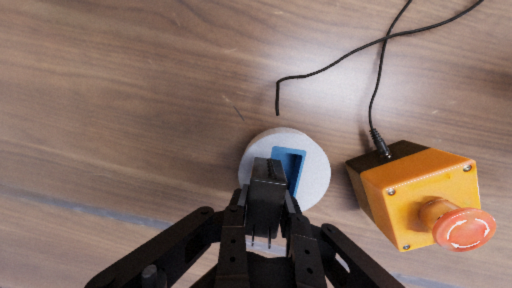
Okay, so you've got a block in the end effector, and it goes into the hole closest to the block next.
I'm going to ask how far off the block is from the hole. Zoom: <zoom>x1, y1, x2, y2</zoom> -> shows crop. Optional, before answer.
<zoom>200, 140, 310, 250</zoom>
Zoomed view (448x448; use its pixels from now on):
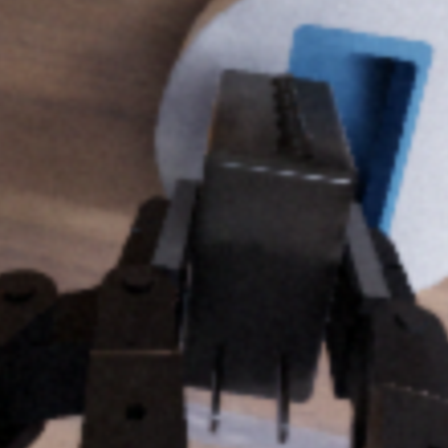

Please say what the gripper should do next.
Move the block 0.022 m right. Then guide it straight in.

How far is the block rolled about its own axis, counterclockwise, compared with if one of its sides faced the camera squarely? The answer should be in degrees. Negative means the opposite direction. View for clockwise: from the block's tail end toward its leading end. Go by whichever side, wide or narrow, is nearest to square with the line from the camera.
-8
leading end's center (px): [261, 169]
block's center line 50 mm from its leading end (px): [261, 306]
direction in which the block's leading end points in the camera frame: [0.05, -0.29, 0.96]
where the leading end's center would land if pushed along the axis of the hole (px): [261, 160]
